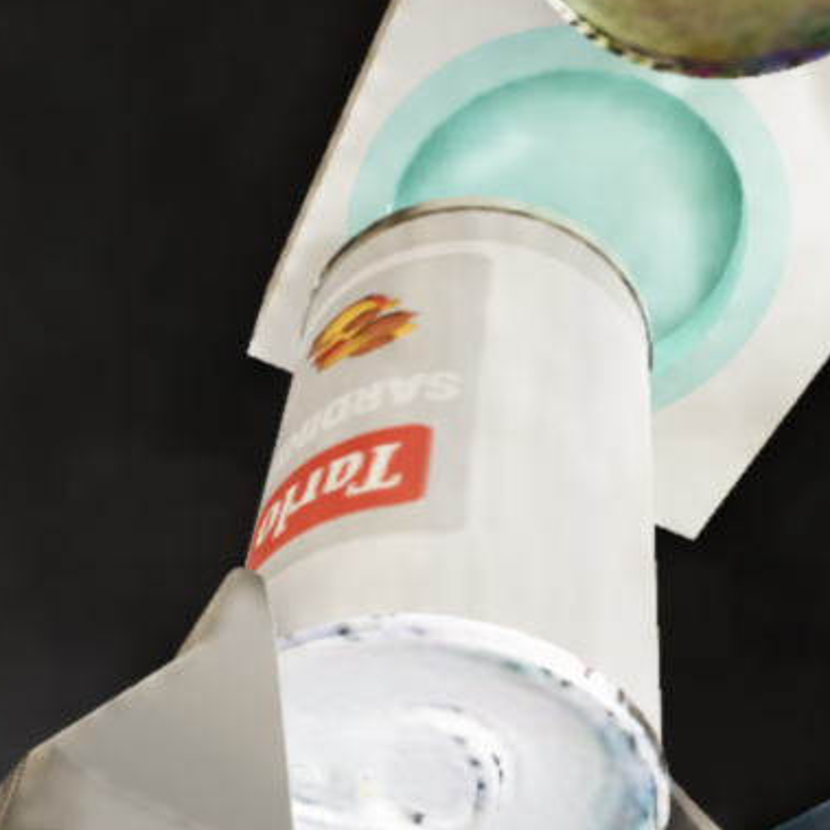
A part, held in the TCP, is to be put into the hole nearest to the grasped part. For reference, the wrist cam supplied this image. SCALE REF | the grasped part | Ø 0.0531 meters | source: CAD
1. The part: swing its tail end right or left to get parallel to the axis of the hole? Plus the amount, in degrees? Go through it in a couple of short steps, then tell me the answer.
Leading end at (473, 353)
50 mm back along its center line: (449, 573)
If it were straight, that would be at (457, 547)
The difference has a component of 8.0 px left
At about 7.82 px/mm, that's 8.0 / 7.82 = 1.0 mm
Its tail end leans asin(1.0 / 50) = 1° that way, so its leading end points right
So: 1° right

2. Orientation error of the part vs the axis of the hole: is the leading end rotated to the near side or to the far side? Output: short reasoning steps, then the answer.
Leading end at (473, 353)
50 mm back along its center line: (449, 573)
If it were straight, that would be at (457, 547)
The difference has a component of 27.2 px to the far side
At about 6.22 px/mm, that's 27.2 / 6.22 = 4.4 mm
Its tail end leans asin(4.4 / 50) = 5° that way, so its leading end points to the near side
So: Near side

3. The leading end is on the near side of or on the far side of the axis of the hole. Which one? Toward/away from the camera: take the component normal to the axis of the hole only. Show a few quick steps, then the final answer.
Leading end at (473, 353), hole at (562, 246)
Gap along the axis ≈ 29.9 mm
Pushed straight in, it lands at (480, 265)
Its miss has a component of 19.4 px to the far side
Scale that way ≈ 5.54 px/mm
Offset = 19.4 / 5.54 = 3.5 mm
So: Far side

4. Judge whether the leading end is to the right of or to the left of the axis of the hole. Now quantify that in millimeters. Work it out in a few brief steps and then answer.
Leading end at (473, 353), hole at (562, 246)
Gap along the axis ≈ 29.9 mm
Pushed straight in, it lands at (480, 265)
Its miss has a component of 81.1 px left
Scale that way ≈ 6.06 px/mm
Offset = 81.1 / 6.06 = 13.4 mm
So: 13.4 mm left
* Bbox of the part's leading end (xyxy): [302, 195, 652, 488]
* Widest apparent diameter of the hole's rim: 366 px
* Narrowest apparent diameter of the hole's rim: 330 px
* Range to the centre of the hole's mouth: 26.1 cm
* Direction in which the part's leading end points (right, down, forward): [0.15, -0.69, 0.71]
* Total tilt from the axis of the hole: 5°
